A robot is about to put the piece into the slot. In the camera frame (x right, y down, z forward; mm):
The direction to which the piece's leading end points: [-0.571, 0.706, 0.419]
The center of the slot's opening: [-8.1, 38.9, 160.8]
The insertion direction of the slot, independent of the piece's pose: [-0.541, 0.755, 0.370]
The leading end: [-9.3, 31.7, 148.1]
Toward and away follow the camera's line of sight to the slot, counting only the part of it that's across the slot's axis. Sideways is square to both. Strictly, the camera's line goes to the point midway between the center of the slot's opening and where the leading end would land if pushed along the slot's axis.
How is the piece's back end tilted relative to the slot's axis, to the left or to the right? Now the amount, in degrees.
3° right
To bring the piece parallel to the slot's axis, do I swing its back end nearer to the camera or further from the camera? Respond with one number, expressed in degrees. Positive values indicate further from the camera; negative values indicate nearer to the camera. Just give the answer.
3
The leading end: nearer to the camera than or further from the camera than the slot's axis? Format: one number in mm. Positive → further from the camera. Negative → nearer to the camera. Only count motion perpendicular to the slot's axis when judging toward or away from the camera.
-10.4
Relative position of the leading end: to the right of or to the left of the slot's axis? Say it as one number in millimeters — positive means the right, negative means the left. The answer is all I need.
-4.1
